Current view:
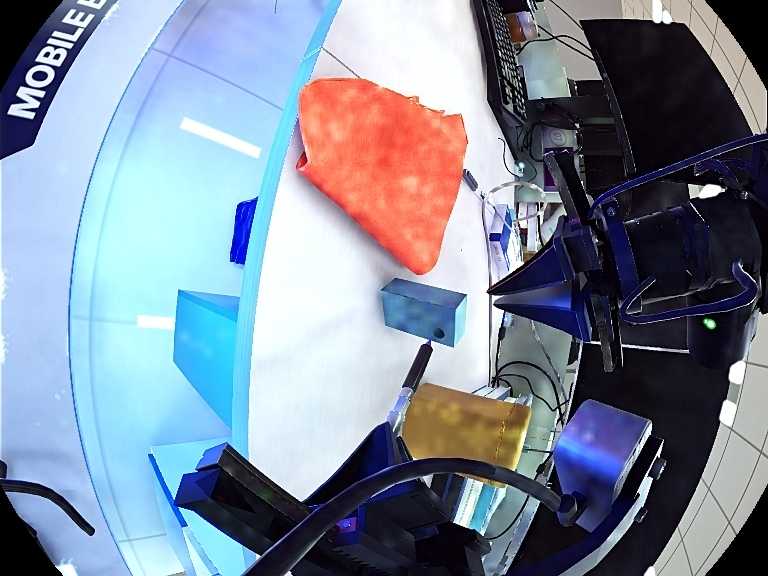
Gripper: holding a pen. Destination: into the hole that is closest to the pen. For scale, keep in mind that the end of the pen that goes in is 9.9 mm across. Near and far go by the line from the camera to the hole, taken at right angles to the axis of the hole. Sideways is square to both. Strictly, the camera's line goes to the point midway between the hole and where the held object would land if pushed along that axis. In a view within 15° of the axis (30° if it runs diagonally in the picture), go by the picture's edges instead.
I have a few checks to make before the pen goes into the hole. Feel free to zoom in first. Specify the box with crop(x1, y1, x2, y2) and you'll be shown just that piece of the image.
crop(380, 280, 480, 380)
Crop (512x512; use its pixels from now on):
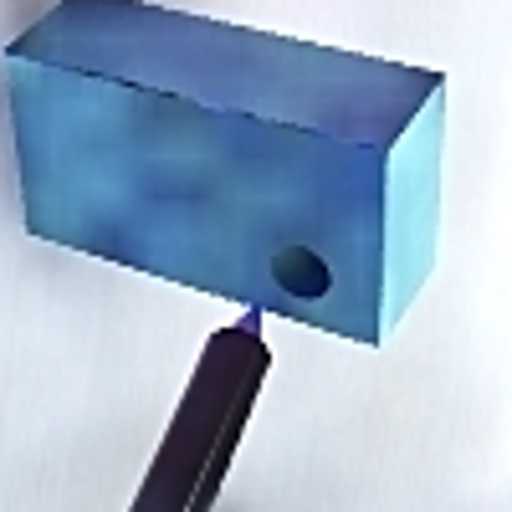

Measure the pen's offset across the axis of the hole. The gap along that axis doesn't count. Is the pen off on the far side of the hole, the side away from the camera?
No

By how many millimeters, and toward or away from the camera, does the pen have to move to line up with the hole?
4.2 mm away from the camera.

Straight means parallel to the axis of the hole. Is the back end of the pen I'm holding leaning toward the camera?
Yes.

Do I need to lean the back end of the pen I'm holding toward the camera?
No.

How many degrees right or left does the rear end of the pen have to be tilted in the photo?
11° left.

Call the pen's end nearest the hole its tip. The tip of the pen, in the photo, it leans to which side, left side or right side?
left

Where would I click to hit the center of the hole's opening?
(299, 272)

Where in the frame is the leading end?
(257, 306)

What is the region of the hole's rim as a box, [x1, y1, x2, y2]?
[269, 244, 330, 299]

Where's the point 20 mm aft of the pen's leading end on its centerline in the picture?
(219, 396)

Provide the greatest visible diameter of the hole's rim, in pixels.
67

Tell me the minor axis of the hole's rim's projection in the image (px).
47

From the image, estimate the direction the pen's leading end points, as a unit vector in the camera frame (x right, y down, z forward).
[0.38, -0.50, 0.78]

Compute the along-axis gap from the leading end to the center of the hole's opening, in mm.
14.9

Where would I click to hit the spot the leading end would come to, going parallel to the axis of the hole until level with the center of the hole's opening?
(301, 249)
